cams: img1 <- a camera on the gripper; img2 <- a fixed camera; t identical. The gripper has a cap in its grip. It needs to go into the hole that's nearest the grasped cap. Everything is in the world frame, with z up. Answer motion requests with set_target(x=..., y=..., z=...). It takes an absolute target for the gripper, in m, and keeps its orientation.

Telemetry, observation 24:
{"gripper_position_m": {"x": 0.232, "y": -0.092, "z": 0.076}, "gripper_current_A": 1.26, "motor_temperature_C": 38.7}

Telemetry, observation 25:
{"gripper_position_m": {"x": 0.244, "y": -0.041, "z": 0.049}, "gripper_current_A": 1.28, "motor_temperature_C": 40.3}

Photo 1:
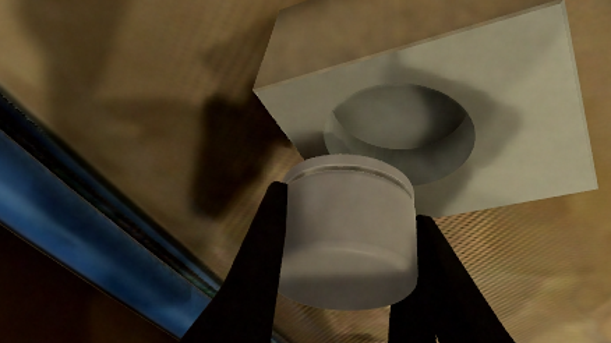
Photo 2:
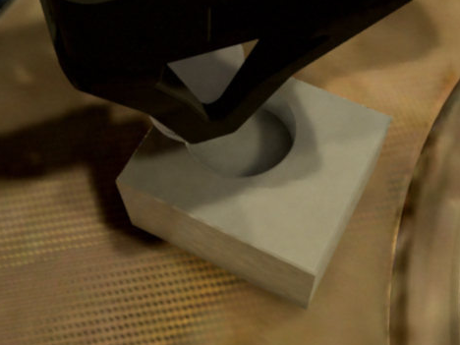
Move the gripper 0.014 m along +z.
set_target(x=0.244, y=-0.041, z=0.063)

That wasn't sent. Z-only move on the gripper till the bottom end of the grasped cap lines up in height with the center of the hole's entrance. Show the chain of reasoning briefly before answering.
Now at {"x": 0.244, "y": -0.041, "z": 0.049}
Move by {"x": 0.000, "y": 0.000, "z": -0.011}
x: 0.244 + 0.000 = 0.244
y: -0.041 + 0.000 = -0.041
z: 0.049 - 0.011 = 0.038
Answer: set_target(x=0.244, y=-0.041, z=0.038)

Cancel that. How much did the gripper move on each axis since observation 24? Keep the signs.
{"x": 0.012, "y": 0.051, "z": -0.027}

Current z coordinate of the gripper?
0.049 m
